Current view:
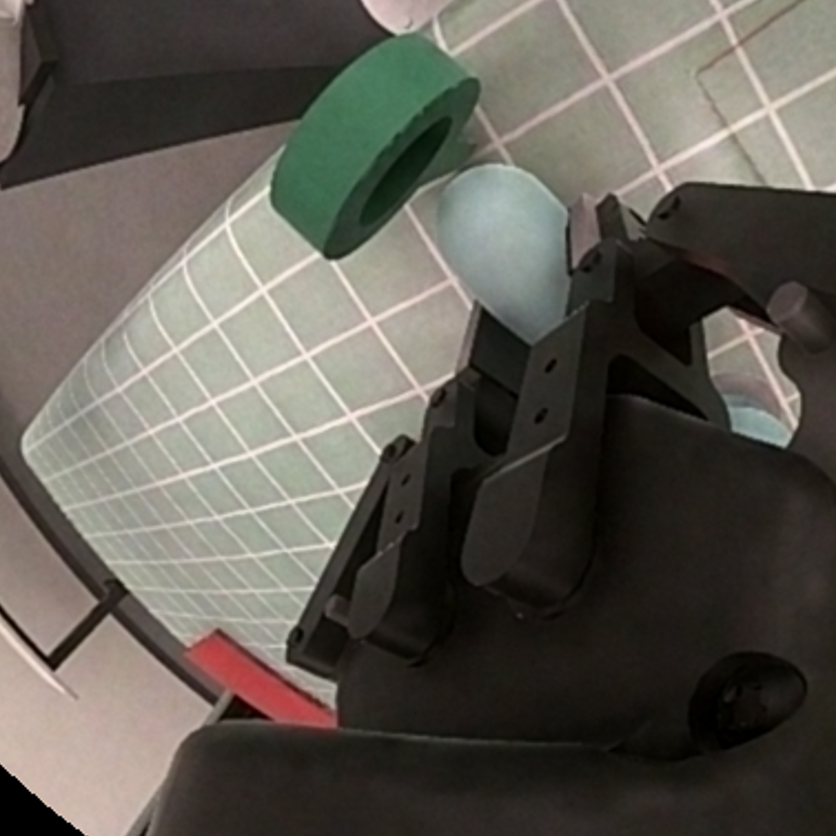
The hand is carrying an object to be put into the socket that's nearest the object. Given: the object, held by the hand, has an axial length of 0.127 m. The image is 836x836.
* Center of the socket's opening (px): (406, 172)
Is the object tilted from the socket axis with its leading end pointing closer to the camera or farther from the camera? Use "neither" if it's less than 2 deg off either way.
Farther
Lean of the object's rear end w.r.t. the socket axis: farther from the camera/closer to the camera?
Closer
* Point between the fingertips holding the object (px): (556, 280)
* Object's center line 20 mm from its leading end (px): (506, 238)
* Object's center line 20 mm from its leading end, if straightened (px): (514, 230)
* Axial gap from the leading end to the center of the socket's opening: 11 mm
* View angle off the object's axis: 78 deg
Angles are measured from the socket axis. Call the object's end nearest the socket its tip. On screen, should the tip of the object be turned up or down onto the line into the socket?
down
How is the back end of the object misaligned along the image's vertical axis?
Tilted down
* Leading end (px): (454, 180)
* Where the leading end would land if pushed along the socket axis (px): (422, 153)
